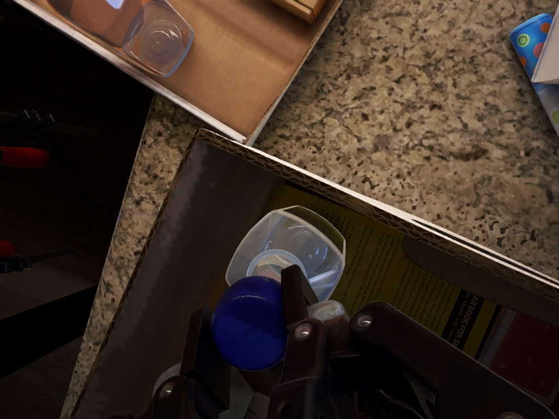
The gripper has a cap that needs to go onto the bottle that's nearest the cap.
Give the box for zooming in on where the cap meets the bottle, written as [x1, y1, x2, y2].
[210, 230, 360, 380]
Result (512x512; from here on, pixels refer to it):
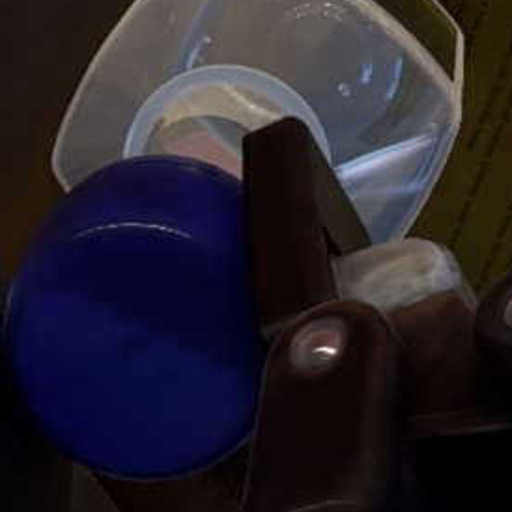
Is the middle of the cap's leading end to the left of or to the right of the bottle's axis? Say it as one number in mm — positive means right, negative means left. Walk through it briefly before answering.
Leading end at (166, 275), bottle at (206, 193)
Gap along the axis ≈ 46.6 mm
Pushed straight on, it lands at (227, 194)
Its miss has a component of 21.4 px right
Scale that way ≈ 6.78 px/mm
Offset = 21.4 / 6.78 = 3.2 mm
So: 3.2
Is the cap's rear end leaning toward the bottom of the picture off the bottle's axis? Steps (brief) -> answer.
Leading end at (166, 275)
20 mm back along its center line: (141, 348)
If it were straight, that would be at (129, 324)
The difference has a component of 24.1 px toward the bottom of the picture
At about 9.55 px/mm, that's 24.1 / 9.55 = 2.5 mm
Its rear end leans asin(2.5 / 20) = 7° that way, so its leading end points toward the top of the picture
So: yes
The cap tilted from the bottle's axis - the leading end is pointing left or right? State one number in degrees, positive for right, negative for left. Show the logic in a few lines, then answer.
Leading end at (166, 275)
20 mm back along its center line: (141, 348)
If it were straight, that would be at (129, 324)
The difference has a component of 11.8 px right
At about 9.49 px/mm, that's 11.8 / 9.49 = 1.2 mm
Its rear end leans asin(1.2 / 20) = 3° that way, so its leading end points left
So: -3
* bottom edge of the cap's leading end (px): (168, 397)
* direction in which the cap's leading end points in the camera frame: [0.08, -0.16, 0.98]
